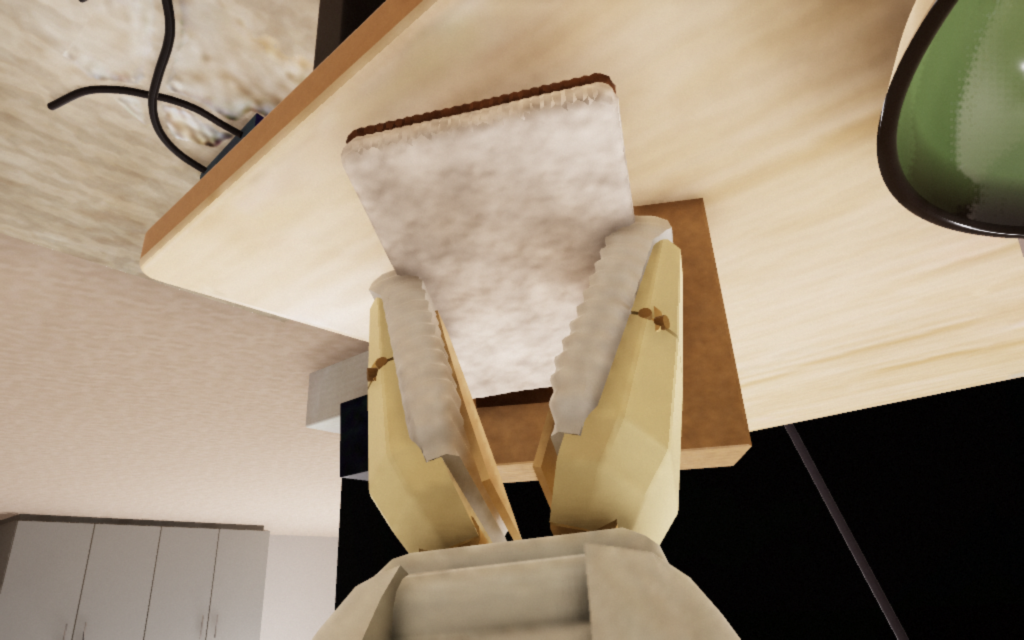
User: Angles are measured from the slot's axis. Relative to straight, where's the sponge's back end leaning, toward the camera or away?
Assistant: It's leaning away from the camera.
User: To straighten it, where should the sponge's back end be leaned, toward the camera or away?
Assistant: It should be leaned toward the camera.
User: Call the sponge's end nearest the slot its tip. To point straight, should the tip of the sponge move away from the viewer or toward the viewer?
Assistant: away
